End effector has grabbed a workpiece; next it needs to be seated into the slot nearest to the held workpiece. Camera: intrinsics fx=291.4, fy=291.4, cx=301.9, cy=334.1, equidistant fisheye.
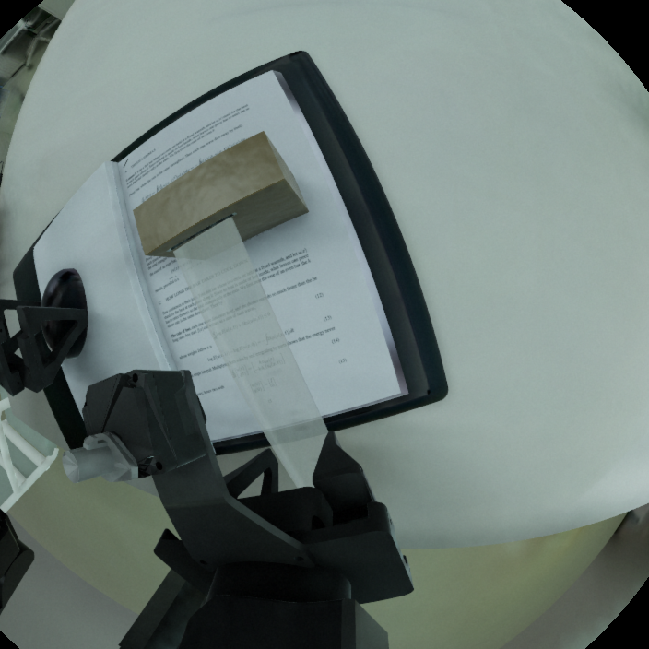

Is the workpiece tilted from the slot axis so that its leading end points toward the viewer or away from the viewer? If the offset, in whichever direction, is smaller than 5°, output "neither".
toward
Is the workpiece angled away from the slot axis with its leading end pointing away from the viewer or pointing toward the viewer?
toward
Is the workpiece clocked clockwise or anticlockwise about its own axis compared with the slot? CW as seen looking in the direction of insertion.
anticlockwise
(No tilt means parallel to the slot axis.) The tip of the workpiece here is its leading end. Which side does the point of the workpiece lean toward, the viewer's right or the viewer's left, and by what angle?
The viewer's left, 4°
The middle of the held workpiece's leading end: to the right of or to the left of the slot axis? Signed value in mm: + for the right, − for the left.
0.2
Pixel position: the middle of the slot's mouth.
(199, 232)
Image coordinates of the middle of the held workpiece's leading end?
(200, 234)
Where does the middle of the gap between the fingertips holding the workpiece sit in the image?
(302, 447)
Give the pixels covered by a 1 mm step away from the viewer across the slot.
0.6
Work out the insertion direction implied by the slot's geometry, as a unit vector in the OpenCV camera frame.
[-0.36, -0.93, -0.11]
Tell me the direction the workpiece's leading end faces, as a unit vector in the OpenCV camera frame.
[-0.39, -0.89, -0.25]
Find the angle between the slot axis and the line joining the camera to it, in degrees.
70
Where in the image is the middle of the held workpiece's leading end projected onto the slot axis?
(200, 234)
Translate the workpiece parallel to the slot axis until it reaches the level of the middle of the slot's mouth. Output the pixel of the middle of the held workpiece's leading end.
(199, 232)
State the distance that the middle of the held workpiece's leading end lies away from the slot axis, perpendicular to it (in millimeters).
0.3
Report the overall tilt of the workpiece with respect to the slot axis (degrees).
8
